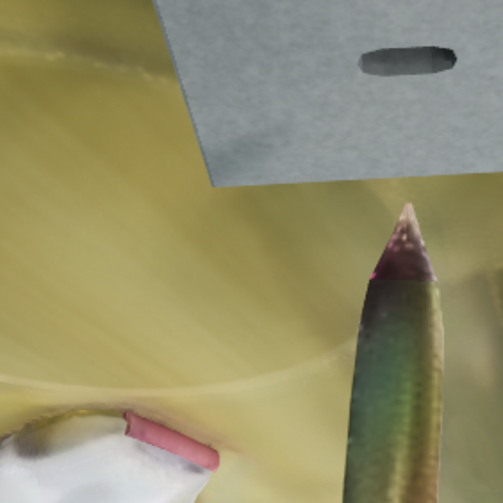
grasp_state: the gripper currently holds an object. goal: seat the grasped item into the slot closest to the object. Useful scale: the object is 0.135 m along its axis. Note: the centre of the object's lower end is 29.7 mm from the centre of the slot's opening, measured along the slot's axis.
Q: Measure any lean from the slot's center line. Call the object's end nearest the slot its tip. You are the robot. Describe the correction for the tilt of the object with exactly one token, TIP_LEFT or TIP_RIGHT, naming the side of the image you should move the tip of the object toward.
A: TIP_LEFT
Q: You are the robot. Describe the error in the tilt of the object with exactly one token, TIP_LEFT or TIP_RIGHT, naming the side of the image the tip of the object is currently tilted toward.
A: TIP_RIGHT
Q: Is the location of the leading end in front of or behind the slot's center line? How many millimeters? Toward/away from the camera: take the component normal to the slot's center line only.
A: In front, 0.1 mm
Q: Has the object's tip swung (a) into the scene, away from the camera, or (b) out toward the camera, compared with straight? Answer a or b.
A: b
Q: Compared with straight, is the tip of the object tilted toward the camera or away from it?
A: The tip is tilted 3° toward the camera.
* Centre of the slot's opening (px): (407, 61)
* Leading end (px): (408, 202)
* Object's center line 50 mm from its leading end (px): (389, 480)
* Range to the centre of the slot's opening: 21.8 cm
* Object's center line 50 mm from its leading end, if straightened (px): (427, 474)
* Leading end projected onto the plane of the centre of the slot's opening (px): (399, 61)
